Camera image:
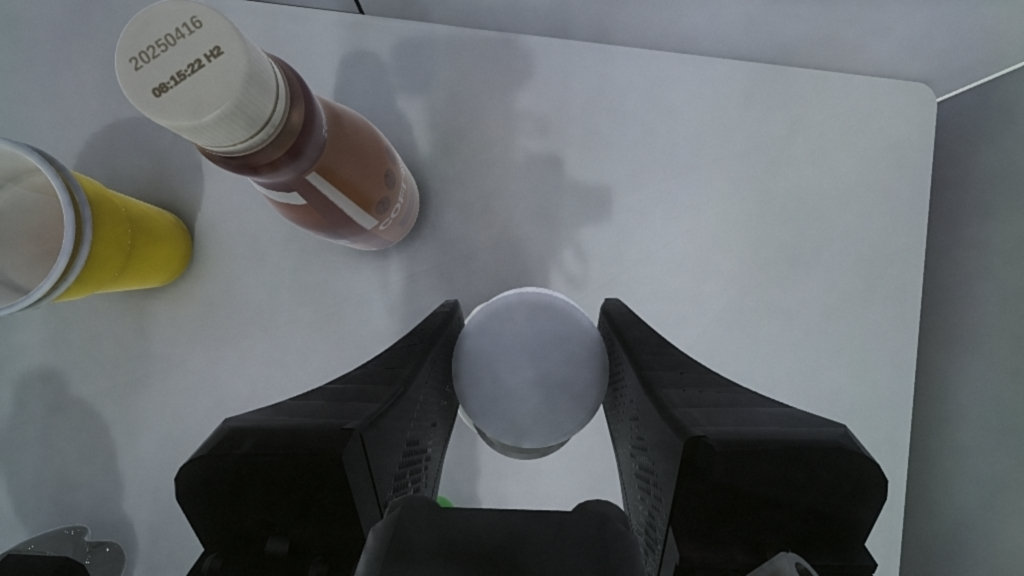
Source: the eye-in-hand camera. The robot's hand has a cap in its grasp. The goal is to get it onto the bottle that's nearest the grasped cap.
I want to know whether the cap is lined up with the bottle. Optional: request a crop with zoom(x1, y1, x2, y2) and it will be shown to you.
zoom(330, 190, 640, 500)
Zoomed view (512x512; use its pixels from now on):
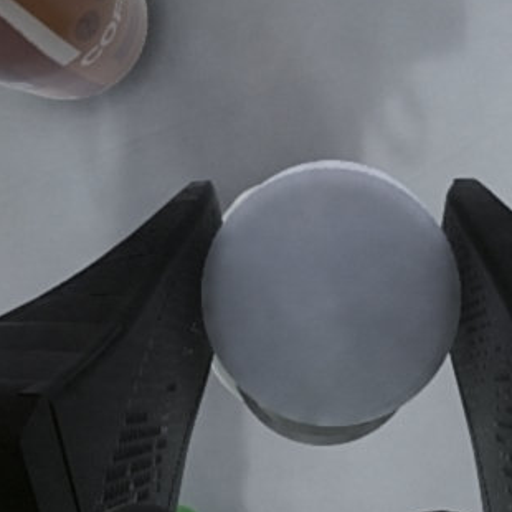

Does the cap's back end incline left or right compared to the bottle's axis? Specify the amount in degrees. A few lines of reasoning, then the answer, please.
Leading end at [331, 275]
10 mm back along its center line: [330, 288]
If it were straight, that would be at [337, 285]
The difference has a component of 7.1 px left
At about 6.43 px/mm, that's 7.1 / 6.43 = 1.1 mm
Its back end leans asin(1.1 / 10) = 6° that way, so its leading end points right
Final answer: 6° left

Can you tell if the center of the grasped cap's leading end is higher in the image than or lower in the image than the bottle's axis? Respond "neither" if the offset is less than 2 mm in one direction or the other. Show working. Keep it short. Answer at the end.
Leading end at [331, 275], bottle at [325, 350]
Gap along the axis ≈ 4.1 mm
Pushed straight on, it lands at [329, 271]
Its miss has a component of 79.1 px toward the top of the picture
Scale that way ≈ 5.72 px/mm
Offset = 79.1 / 5.72 = 13.8 mm
Final answer: Higher

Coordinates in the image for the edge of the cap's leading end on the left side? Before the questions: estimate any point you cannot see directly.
[217, 273]

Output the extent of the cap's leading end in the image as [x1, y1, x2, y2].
[218, 161, 447, 388]

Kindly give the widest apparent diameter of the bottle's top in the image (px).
192

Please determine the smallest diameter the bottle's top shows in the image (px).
188

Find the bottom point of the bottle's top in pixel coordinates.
[325, 447]

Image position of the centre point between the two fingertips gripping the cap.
[331, 228]

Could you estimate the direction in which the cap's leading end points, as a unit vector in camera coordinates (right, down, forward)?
[0.06, -0.04, 1.00]

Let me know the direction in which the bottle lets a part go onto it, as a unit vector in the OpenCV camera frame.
[-0.05, 0.01, 1.00]

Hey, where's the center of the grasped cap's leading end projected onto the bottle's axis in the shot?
[327, 357]
